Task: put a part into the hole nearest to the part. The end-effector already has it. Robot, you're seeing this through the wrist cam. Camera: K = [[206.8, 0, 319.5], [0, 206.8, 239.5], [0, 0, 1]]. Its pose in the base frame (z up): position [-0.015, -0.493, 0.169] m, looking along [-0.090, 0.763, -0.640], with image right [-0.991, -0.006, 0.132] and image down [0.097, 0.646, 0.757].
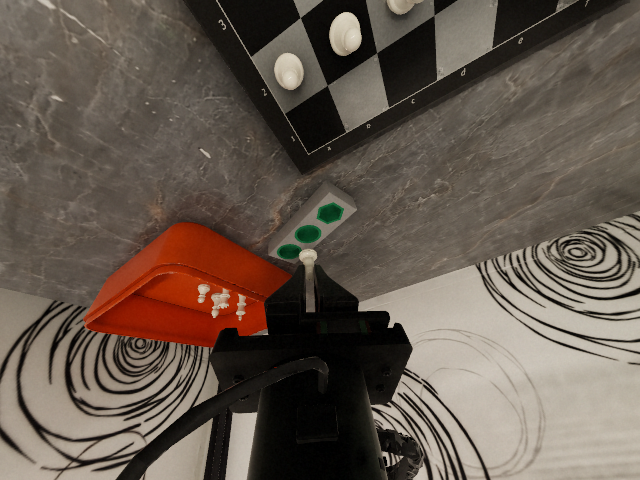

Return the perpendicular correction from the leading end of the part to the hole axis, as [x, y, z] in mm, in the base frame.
[-2.4, -5.2, 0.0]

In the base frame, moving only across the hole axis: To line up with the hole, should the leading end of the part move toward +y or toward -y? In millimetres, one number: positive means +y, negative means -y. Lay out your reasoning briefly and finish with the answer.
Move to the right ≈ 2.7 mm, along [-1.00, -0.04, 0.00]
Move away from the viewer ≈ -5.1 mm, along [-0.04, 1.00, 0.00]
y: 2.7 × -0.04 + -5.1 × 1.0 = -5.2 mm
Answer: -5.2

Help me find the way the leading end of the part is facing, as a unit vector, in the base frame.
[-0.02, -0.02, -1.00]
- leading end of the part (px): [307, 253]
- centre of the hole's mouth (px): [308, 234]
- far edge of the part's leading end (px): [308, 258]
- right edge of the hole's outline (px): [318, 233]
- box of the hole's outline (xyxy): [297, 226, 318, 241]
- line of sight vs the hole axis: 48°
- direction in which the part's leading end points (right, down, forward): [-0.11, -0.77, 0.63]
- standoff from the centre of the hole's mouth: 21.5 mm
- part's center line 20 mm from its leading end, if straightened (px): [309, 269]
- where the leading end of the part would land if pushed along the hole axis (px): [306, 237]
